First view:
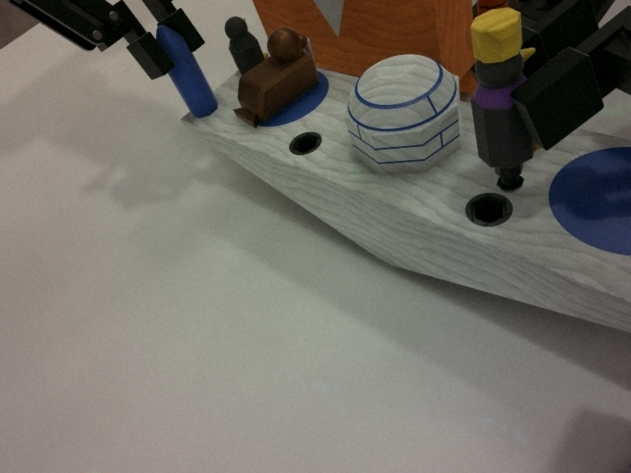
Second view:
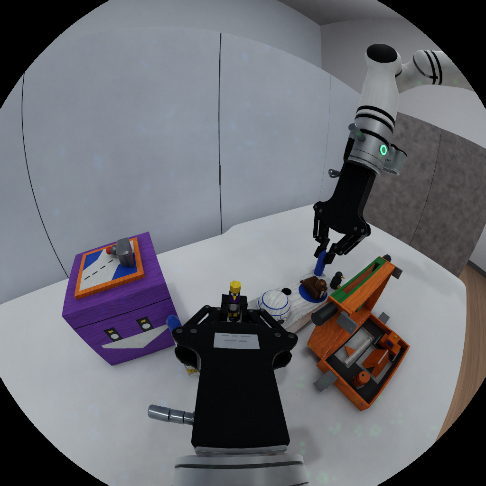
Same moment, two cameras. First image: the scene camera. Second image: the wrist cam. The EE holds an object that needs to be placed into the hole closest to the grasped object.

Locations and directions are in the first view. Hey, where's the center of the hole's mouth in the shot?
(488, 209)
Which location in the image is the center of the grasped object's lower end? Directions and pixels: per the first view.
(510, 187)
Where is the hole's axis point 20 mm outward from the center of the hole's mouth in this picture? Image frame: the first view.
(487, 162)
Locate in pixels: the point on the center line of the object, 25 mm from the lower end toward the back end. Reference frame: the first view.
(504, 117)
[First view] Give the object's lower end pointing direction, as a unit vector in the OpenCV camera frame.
[0.33, 0.67, 0.67]
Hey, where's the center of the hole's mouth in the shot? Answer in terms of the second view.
(234, 317)
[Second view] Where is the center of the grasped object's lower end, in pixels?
(231, 316)
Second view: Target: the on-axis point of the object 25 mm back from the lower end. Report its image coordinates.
(233, 302)
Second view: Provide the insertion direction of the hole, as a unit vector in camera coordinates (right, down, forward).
[-0.01, 0.84, 0.54]
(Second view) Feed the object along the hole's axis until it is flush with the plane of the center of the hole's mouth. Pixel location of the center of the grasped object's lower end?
(231, 321)
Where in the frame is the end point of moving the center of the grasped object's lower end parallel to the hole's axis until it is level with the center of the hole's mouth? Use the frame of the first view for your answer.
(510, 207)
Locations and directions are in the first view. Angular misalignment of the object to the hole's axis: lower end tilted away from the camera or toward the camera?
Toward
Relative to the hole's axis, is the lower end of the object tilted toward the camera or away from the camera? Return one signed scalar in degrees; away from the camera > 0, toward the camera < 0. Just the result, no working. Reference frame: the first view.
-3.9
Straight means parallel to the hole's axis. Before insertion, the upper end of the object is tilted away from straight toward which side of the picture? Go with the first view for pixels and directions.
Left
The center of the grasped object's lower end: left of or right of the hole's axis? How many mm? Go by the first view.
Right, 6 mm
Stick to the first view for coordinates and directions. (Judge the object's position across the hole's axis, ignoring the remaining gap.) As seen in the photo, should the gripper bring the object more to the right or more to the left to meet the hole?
It should bring it more to the left.
